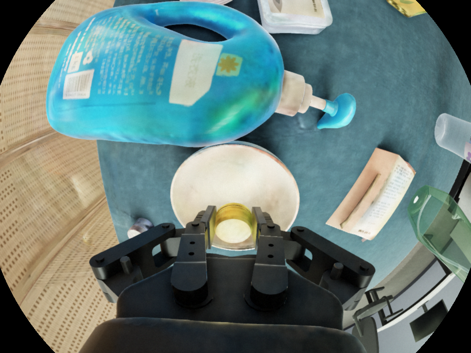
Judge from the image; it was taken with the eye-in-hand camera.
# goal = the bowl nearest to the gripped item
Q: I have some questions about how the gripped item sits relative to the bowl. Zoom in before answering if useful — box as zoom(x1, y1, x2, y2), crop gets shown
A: zoom(100, 80, 350, 330)
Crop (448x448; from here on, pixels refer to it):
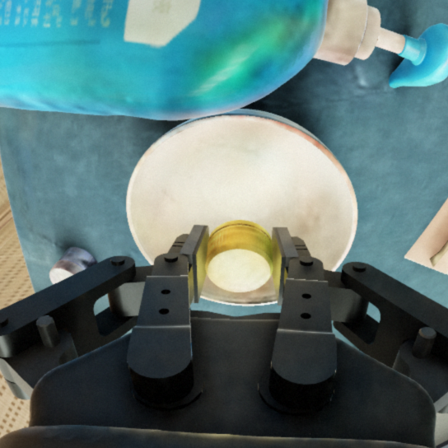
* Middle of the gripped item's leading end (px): (240, 245)
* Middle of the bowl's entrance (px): (238, 231)
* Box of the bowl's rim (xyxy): [130, 120, 353, 303]
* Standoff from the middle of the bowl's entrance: 1.4 mm
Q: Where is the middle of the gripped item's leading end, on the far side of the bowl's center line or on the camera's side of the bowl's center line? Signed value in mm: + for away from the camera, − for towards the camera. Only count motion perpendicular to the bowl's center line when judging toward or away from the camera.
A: +7.4
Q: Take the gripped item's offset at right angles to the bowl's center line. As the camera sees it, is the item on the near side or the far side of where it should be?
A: the far side
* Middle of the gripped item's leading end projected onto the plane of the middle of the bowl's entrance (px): (240, 243)
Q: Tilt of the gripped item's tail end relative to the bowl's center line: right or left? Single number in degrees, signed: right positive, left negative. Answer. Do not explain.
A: +4
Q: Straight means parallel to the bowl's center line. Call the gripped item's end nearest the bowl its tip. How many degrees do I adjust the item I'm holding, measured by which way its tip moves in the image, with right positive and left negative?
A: 4°
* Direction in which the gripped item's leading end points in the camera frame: [0.01, -0.46, 0.89]
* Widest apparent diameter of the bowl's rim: 224 px
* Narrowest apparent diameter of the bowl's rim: 182 px
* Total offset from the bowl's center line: 7.5 mm
